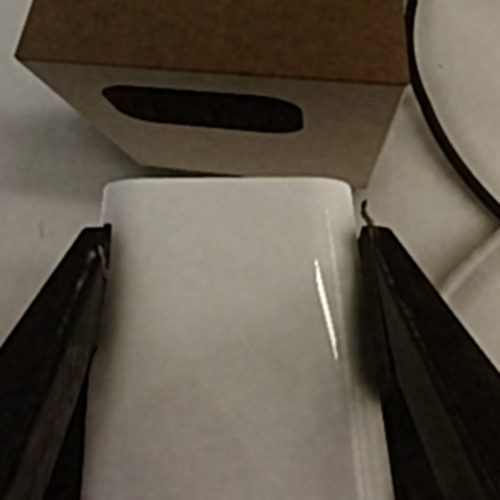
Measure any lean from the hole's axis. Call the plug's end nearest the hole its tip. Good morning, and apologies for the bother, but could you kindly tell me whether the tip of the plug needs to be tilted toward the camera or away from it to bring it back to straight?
Toward
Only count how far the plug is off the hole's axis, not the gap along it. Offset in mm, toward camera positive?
13 mm
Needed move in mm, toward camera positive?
-13 mm
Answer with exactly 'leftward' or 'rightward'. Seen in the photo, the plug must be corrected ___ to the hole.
leftward
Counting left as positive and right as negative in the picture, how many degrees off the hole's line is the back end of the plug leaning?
-7°
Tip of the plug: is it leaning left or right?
Left.
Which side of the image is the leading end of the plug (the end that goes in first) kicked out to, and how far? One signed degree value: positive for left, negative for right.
7°
